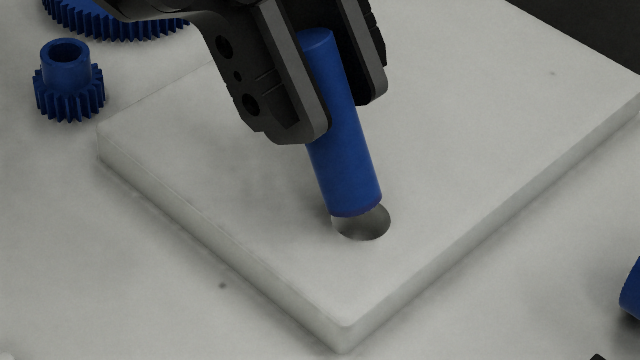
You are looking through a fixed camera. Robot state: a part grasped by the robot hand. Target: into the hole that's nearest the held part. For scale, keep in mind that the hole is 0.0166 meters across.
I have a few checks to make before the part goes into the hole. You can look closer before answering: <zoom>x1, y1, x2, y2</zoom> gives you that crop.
<zoom>180, 0, 520, 340</zoom>
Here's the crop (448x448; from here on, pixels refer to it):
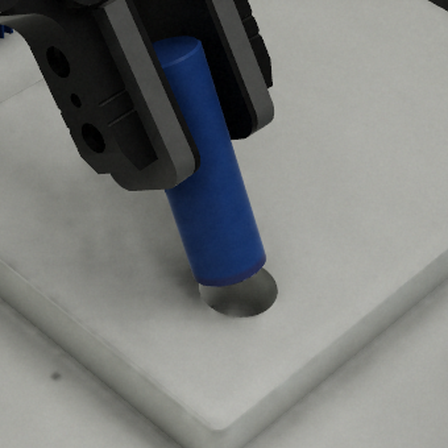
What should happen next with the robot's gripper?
Swing the part's top 21.8° to the right and 15.7° toward the viewer, pivoting on its lower end. Move the part 2.2 mm to the right and 2.1 mm away from the viewer. Then slide it straight in.
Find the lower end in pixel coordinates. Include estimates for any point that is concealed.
(230, 268)
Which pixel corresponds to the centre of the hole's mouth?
(238, 287)
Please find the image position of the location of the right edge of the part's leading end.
(267, 260)
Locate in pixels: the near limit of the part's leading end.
(224, 287)
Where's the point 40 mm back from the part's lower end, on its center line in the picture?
(176, 97)
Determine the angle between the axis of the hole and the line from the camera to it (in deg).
43.7°
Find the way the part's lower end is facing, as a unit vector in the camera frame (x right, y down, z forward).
[0.28, 0.86, 0.43]
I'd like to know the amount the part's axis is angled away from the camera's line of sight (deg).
62.6°
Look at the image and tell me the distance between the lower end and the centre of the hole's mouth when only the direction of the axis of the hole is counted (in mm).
7.8 mm
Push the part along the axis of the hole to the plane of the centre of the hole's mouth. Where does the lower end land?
(227, 293)
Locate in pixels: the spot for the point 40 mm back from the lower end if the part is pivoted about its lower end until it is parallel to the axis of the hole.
(248, 122)
